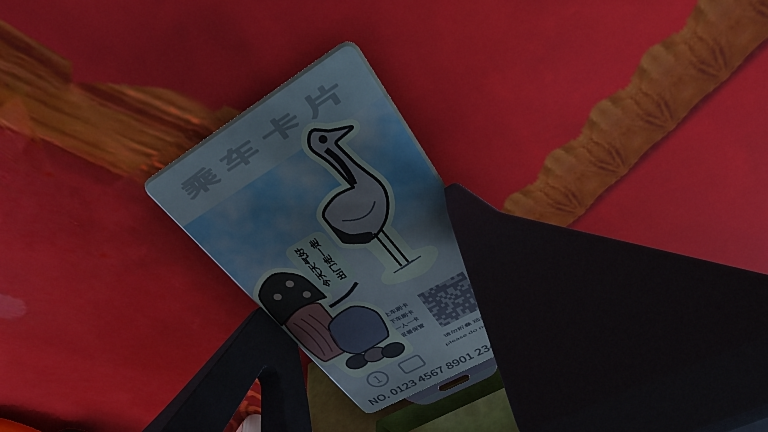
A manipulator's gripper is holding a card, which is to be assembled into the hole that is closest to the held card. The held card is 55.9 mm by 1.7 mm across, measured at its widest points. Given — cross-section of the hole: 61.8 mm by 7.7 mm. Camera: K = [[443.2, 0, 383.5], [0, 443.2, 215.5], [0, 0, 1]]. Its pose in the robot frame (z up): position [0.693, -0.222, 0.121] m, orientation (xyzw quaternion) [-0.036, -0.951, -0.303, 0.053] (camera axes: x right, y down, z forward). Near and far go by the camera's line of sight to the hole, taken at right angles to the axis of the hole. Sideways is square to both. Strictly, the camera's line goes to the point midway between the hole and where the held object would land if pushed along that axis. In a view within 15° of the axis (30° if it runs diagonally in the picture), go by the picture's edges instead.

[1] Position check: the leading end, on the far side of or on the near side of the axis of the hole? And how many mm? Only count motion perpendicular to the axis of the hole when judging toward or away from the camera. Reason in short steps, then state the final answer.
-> Leading end at (459, 389), hole at (463, 392)
Gap along the axis ≈ 2.3 mm
Pushed straight in, it lands at (463, 392)
Its miss has a component of 0.2 px to the far side
Scale that way ≈ 3.0 px/mm
Offset = 0.2 / 3.0 = 0.1 mm
So: far side, 0.1 mm
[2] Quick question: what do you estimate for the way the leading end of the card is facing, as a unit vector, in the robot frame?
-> [-0.49, 0.86, 0.16]
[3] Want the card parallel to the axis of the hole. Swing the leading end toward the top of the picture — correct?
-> yes
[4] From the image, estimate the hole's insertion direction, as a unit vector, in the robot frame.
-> [-0.51, 0.86, 0.00]
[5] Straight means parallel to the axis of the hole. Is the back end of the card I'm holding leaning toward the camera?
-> No.
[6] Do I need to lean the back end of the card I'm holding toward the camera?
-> Yes.
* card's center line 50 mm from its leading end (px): (364, 271)
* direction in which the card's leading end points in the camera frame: [0.54, 0.74, 0.40]
